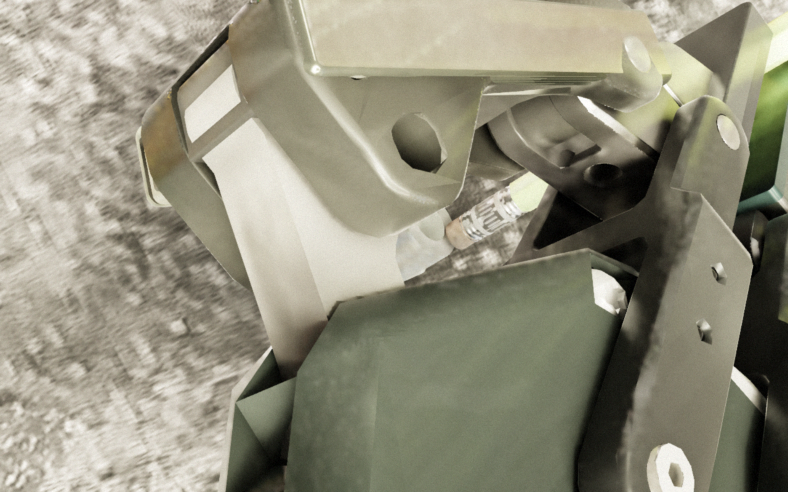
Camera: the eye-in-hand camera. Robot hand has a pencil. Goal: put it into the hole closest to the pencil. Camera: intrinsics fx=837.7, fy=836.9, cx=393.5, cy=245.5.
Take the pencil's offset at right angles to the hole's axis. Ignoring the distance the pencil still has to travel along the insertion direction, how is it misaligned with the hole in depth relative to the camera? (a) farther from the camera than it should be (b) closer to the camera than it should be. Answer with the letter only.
a
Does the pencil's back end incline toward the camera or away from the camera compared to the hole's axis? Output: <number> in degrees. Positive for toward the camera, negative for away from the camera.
-1
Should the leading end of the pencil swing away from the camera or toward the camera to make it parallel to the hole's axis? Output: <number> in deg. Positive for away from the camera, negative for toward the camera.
+1
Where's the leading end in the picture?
(454, 237)
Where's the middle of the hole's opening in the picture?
(429, 221)
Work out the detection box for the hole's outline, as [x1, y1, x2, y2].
[413, 202, 444, 240]
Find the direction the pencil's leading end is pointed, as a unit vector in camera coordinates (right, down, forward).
[-0.69, 0.43, 0.58]
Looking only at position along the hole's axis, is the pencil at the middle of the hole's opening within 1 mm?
yes
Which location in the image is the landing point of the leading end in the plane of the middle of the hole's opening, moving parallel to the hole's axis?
(453, 237)
